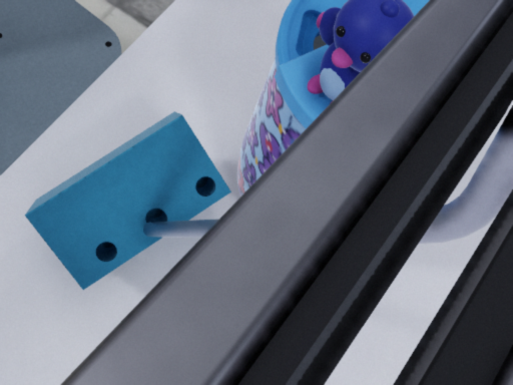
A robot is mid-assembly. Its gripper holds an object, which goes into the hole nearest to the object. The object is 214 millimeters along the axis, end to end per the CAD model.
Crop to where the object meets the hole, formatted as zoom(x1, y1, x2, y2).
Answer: zoom(70, 170, 180, 280)
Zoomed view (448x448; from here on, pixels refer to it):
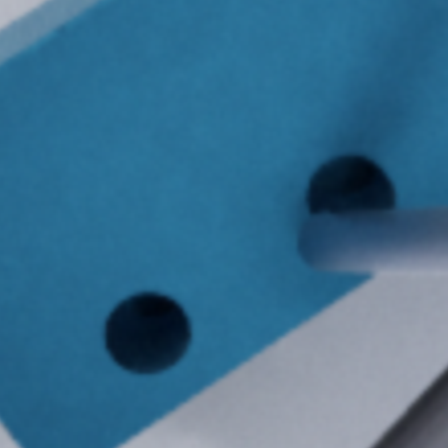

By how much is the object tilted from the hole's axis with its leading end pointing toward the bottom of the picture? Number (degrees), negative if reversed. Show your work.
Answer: Leading end at (325, 242)
20 mm back along its center line: (391, 235)
If it were straight, that would be at (337, 296)
The difference has a component of 54.1 px toward the top of the picture
At about 10.59 px/mm, that's 54.1 / 10.59 = 5.1 mm
Its rear end leans asin(5.1 / 20) = 15° that way, so its leading end points toward the bottom of the picture
So: 15

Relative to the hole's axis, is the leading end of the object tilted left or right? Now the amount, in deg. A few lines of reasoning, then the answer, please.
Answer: Leading end at (325, 242)
20 mm back along its center line: (391, 235)
If it were straight, that would be at (337, 296)
The difference has a component of 56.4 px right
At about 11.0 px/mm, that's 56.4 / 11.0 = 5.1 mm
Its rear end leans asin(5.1 / 20) = 15° that way, so its leading end points left
So: Left, 15 degrees

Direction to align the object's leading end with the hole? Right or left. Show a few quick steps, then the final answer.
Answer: Leading end at (325, 242), hole at (351, 198)
Gap along the axis ≈ 5.1 mm
Pushed straight in, it lands at (322, 229)
Its miss has a component of 30.3 px left
Scale that way ≈ 9.9 px/mm
Offset = 30.3 / 9.9 = 3.1 mm
So: Right

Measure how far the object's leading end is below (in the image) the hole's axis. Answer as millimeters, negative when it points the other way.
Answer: 3.1
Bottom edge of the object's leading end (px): (329, 272)
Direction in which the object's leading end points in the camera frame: [-0.48, 0.09, 0.88]
